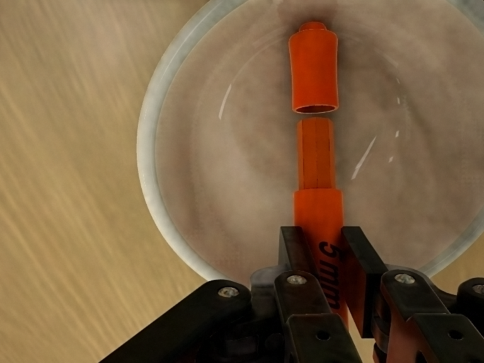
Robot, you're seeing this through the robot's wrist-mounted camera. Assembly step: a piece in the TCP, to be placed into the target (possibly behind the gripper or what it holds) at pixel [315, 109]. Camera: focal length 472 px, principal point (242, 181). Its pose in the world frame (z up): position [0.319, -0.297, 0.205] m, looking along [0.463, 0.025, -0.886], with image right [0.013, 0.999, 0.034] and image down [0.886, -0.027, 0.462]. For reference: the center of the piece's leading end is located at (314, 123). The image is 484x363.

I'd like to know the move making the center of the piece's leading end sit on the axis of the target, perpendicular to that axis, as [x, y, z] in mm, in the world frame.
[1.1, 0.8, -1.9]
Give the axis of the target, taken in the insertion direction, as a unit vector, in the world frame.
[-0.86, 0.00, -0.50]
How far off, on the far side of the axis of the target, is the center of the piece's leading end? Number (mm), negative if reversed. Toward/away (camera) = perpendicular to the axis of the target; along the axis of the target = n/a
-2.3
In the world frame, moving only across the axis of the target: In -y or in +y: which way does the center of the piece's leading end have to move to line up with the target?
+y
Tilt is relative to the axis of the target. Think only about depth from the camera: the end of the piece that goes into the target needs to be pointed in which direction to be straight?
Toward the camera
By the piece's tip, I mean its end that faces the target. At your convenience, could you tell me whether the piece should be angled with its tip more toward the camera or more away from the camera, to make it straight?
Toward
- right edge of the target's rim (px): (335, 108)
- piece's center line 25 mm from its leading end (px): (317, 187)
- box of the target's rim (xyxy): [296, 105, 335, 113]
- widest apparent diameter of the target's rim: 39 px
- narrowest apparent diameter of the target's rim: 7 px
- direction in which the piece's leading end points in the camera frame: [0.00, -0.98, 0.22]
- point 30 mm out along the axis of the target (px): (318, 187)
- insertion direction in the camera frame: [-0.03, -1.00, 0.05]
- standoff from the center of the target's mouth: 5.7 mm
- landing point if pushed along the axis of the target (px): (314, 108)
